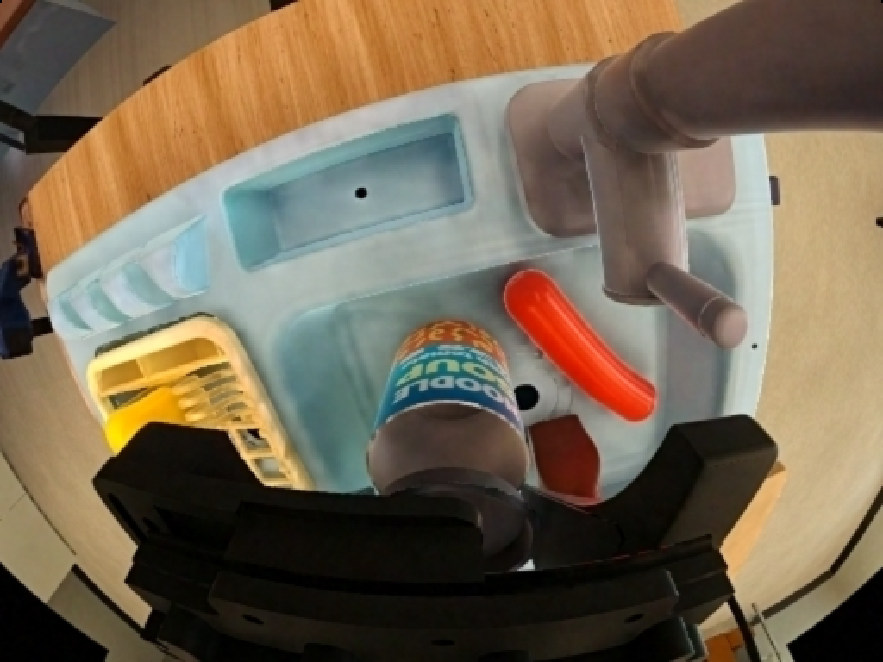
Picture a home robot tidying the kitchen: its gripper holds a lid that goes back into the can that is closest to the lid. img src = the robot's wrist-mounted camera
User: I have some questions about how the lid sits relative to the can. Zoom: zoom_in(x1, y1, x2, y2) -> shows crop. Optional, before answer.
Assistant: zoom_in(320, 370, 590, 640)
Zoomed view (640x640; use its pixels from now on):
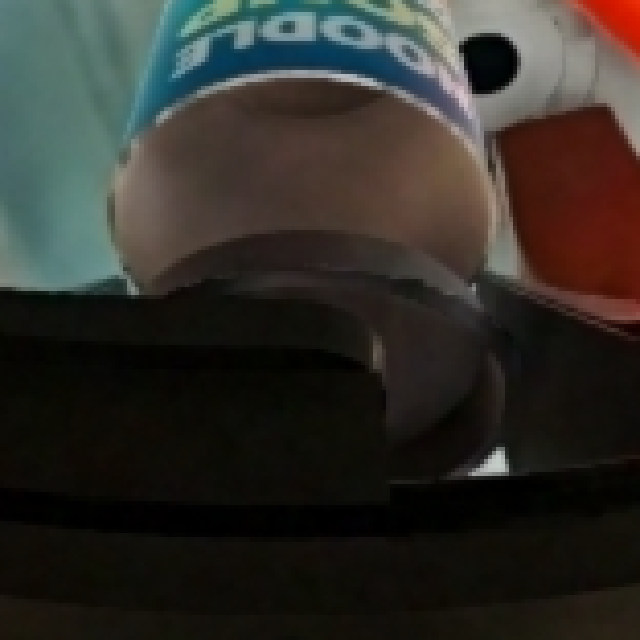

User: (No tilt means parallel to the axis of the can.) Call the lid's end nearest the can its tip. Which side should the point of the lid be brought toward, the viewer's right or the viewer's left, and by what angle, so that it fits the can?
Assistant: The viewer's right, 2°

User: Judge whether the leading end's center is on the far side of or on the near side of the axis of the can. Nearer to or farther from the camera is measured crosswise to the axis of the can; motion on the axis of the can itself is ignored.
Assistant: far side

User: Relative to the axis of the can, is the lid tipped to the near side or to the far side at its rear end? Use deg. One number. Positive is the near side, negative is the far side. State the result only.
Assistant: -1
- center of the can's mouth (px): (302, 234)
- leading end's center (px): (304, 361)
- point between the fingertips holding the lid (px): (296, 298)
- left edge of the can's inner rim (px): (113, 226)
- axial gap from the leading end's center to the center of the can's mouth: 0.0121 m
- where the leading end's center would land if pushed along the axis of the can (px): (305, 308)
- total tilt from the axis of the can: 2 deg
